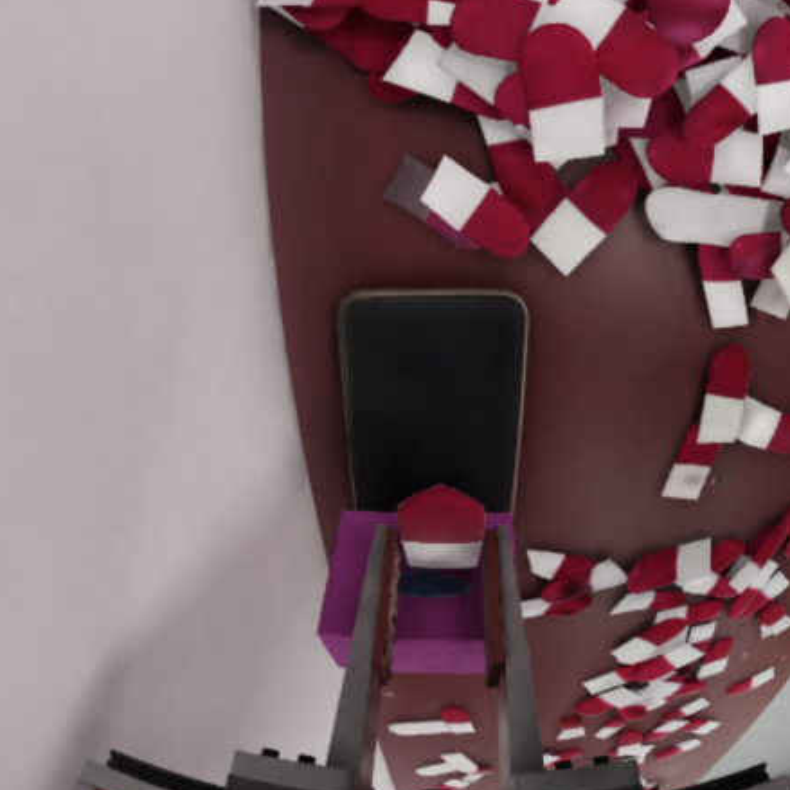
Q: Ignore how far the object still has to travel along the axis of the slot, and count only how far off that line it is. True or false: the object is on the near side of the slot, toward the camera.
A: False

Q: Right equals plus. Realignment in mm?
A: -7.6 mm

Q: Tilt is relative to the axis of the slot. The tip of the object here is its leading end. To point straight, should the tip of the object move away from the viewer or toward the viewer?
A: toward

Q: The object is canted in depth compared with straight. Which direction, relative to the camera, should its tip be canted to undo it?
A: Toward the camera
